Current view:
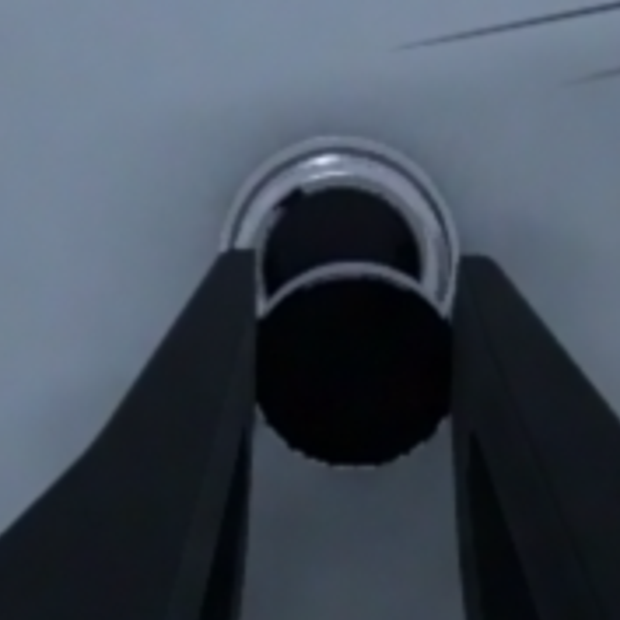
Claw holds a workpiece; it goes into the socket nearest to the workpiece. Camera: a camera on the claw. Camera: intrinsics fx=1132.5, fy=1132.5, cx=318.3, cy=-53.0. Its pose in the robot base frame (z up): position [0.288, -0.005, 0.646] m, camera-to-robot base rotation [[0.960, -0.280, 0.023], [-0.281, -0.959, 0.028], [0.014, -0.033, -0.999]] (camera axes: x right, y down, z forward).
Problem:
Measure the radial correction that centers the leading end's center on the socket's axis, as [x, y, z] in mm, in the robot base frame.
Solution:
[0.2, 2.0, 0.0]

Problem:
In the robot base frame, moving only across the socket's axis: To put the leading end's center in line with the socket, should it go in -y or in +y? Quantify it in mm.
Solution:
+y, 2.0 mm

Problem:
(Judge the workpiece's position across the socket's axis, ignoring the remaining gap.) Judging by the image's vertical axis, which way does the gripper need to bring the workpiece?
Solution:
Up

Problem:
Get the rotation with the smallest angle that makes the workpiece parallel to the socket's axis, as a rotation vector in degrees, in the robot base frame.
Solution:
[-10, 4, 0]

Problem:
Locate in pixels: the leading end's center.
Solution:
(353, 356)

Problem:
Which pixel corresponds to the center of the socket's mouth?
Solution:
(340, 270)

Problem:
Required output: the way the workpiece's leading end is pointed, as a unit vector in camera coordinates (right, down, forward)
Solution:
[0.01, -0.16, 0.99]

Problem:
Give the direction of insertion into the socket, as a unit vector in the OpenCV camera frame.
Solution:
[-0.01, 0.03, 1.00]

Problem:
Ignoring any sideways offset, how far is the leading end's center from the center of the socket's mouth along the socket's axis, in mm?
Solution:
Can't tell exactly when looking along the axis: probably 15 to 30 mm. A side view would settle it.

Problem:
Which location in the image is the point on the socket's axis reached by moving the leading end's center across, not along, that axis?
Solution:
(349, 335)

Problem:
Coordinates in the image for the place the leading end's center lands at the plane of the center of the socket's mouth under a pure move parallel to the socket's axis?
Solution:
(343, 287)
